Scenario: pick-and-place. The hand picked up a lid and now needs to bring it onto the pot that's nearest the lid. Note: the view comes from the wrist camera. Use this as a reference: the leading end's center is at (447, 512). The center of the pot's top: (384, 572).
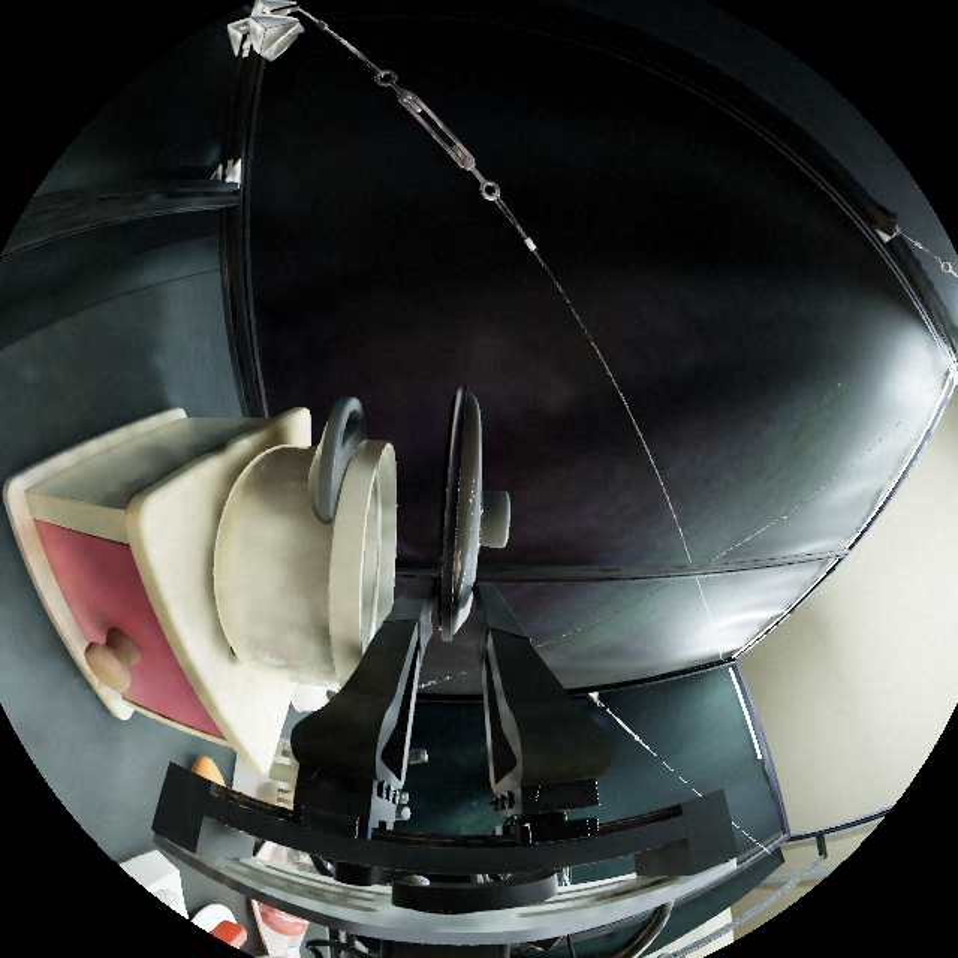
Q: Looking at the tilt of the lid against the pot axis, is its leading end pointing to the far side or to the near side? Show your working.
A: If it were straight, the lid would be seen about 93° from end-on
It's seen about 88° from end-on
Its back end leans 93 - 88 = 5° to the near side, so its leading end points to the far side
Answer: Far side
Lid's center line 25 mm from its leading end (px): (499, 515)
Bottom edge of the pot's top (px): (382, 692)
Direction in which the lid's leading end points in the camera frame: [-1.00, -0.06, -0.04]
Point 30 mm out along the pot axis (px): (451, 575)
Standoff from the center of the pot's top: 27.6 mm
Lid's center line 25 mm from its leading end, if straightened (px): (499, 514)
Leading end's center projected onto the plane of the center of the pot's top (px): (390, 508)
